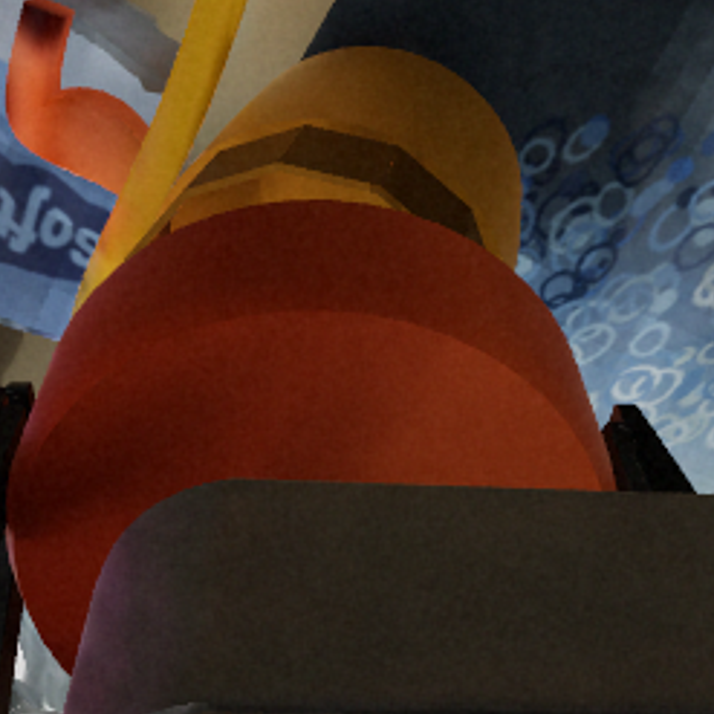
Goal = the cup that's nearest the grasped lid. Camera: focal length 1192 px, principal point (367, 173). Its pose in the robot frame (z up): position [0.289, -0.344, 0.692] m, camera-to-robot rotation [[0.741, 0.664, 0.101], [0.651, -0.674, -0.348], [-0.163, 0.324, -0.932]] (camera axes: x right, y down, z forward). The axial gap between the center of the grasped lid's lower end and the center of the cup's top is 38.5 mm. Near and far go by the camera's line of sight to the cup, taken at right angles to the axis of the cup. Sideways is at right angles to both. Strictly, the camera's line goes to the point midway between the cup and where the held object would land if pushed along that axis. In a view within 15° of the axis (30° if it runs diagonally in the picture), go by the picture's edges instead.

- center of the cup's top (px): (298, 346)
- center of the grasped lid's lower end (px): (315, 438)
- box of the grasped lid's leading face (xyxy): [41, 195, 583, 641]
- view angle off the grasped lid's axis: 37°
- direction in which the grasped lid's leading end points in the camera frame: [-0.03, -0.41, 0.91]
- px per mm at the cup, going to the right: 6.1
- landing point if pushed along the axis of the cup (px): (364, 311)
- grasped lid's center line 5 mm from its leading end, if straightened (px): (307, 459)
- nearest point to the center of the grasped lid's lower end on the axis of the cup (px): (235, 479)
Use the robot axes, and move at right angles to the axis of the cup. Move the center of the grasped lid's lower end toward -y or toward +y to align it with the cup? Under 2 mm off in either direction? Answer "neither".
-y
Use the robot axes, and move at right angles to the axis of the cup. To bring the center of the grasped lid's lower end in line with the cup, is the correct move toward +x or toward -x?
-x
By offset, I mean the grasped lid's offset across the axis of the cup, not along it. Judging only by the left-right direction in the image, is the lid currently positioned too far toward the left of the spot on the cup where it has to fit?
No
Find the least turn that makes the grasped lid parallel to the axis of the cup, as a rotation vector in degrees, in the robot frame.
[4, -12, 0]
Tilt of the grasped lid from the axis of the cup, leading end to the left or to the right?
left
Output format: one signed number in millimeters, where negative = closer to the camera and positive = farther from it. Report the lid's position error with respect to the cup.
-10.8
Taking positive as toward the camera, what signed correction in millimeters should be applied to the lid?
-10.8 mm
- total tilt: 12°
